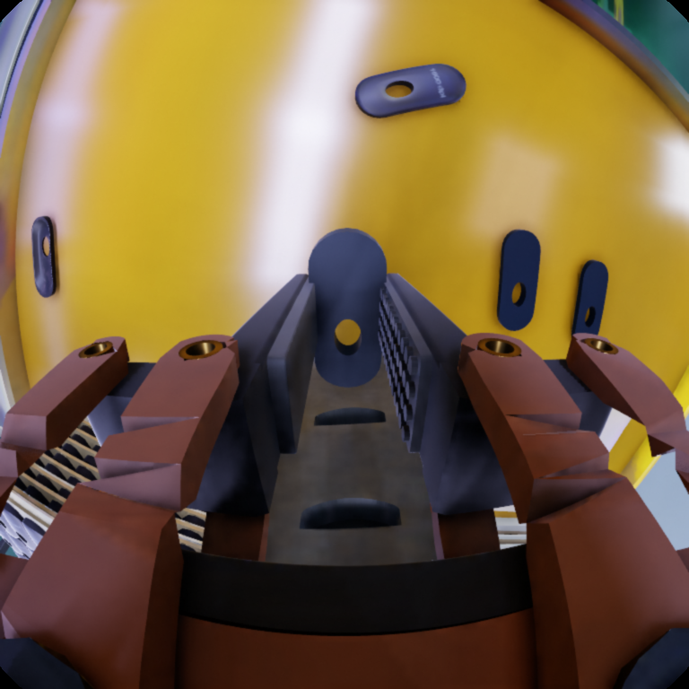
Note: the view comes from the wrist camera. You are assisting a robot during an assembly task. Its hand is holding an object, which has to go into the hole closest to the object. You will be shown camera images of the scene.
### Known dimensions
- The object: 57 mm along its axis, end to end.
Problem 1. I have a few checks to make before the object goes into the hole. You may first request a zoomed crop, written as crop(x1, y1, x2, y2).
crop(170, 160, 510, 500)
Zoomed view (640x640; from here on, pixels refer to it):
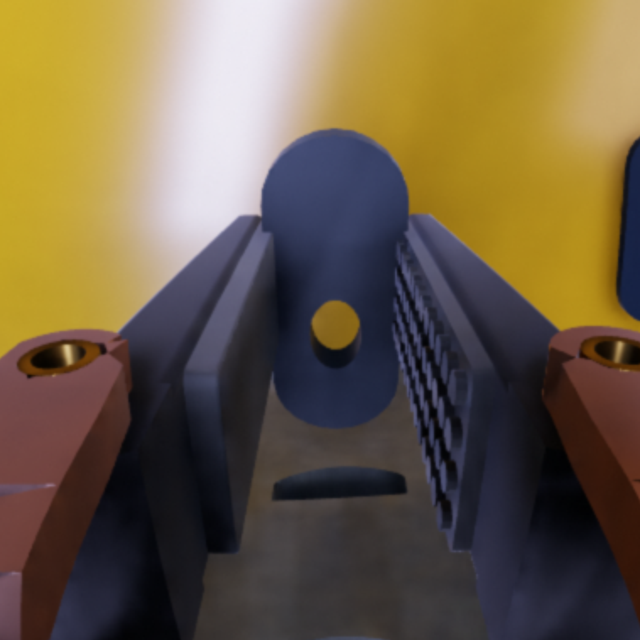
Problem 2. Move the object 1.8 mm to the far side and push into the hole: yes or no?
No. That move goes the wrong way. Swing the object's rear end 3.3° left and 10.0° to the far side, pivoting on its leading end. Move the object 1.8 mm to the near side. Then slide it straight in.
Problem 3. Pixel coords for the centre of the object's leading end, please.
(335, 419)
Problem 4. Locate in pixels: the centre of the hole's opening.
(339, 481)
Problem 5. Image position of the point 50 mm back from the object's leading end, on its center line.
(335, 173)
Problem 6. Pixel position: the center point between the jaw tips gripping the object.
(334, 275)
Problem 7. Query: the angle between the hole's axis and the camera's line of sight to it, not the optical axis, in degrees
54.0°
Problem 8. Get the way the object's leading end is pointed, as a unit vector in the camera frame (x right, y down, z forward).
[0.01, 0.83, 0.55]
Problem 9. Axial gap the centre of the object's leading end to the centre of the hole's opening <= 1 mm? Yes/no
No
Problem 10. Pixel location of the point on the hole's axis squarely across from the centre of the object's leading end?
(334, 423)
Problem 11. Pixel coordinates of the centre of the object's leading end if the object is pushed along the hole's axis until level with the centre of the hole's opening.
(340, 476)
